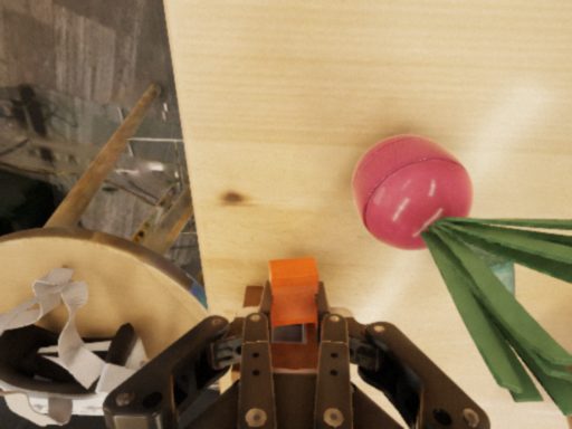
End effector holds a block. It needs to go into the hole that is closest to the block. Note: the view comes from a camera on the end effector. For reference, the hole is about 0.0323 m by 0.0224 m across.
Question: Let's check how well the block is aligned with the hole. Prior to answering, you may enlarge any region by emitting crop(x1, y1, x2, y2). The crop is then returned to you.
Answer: crop(240, 250, 390, 400)
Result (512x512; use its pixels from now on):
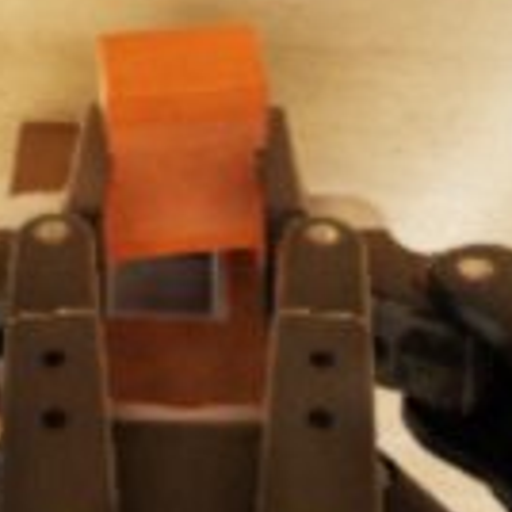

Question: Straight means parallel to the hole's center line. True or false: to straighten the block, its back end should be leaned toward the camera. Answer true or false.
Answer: true

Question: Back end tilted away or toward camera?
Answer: away

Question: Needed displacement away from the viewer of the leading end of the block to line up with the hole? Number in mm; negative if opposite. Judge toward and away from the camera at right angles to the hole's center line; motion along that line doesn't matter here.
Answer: -4.6

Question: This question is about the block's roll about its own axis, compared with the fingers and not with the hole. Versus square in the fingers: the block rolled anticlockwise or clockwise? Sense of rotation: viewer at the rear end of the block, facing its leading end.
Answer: anticlockwise

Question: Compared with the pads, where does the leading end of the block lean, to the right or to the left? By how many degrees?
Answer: left, 1°

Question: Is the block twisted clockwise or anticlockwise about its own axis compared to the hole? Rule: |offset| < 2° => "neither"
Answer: anticlockwise

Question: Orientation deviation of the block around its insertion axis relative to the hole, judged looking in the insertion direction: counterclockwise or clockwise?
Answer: counterclockwise

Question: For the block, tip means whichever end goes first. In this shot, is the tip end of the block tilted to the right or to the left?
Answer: It's tilted to the right.

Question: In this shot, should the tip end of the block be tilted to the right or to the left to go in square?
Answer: It should be tilted to the left.
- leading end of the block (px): [184, 217]
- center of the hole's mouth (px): [135, 258]
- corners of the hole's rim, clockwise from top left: [57, 207], [217, 214], [222, 314], [44, 306]
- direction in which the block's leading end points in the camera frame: [0.01, 0.90, 0.45]
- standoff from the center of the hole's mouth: 7.1 mm
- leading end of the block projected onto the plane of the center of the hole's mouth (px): [182, 242]
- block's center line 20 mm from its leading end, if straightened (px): [191, 142]
